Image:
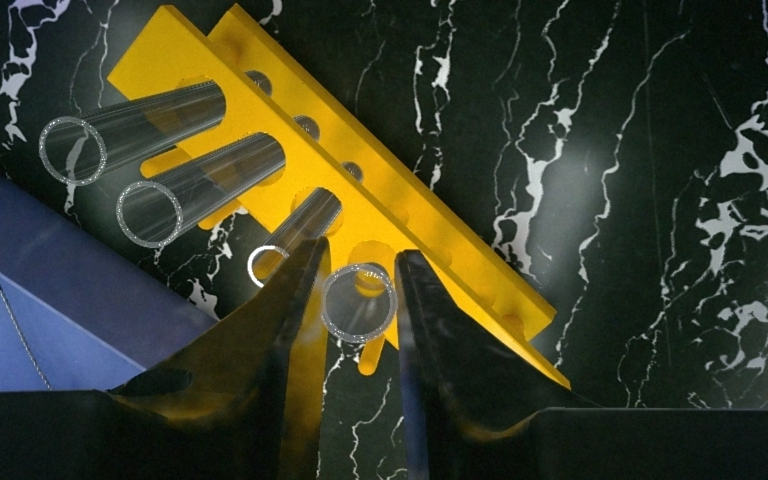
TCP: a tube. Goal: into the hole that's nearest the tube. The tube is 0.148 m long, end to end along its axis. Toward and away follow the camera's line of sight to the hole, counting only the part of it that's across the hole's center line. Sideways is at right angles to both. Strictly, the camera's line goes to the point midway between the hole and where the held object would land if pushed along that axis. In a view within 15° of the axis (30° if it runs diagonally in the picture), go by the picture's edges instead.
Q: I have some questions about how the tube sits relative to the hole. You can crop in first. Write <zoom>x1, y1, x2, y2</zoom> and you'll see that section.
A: <zoom>270, 230, 440, 400</zoom>
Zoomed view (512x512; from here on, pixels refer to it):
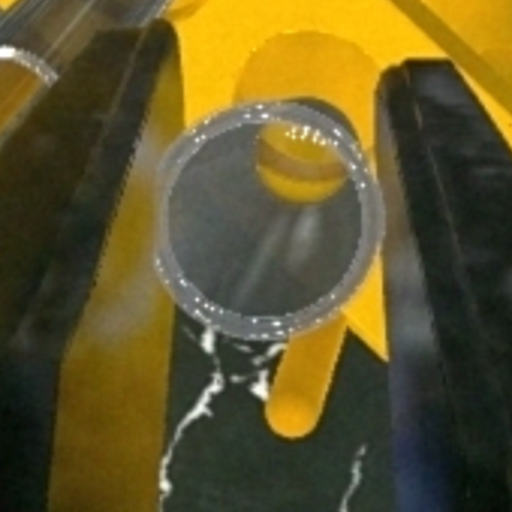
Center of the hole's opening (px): (310, 107)
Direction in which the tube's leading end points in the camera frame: [0.00, 0.03, 1.00]
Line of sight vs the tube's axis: 2°

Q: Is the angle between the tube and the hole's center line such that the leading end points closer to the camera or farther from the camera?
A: Farther

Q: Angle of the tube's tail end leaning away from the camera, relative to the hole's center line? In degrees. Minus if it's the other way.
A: -20
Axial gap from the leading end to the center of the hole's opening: 3 mm
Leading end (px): (304, 151)
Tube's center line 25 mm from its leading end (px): (301, 157)

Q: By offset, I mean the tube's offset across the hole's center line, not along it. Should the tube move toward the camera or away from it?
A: toward

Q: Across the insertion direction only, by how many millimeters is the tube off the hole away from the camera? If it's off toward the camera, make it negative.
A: +5 mm
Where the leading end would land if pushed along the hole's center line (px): (308, 143)
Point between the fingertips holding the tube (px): (272, 29)
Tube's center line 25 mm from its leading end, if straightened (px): (275, 222)
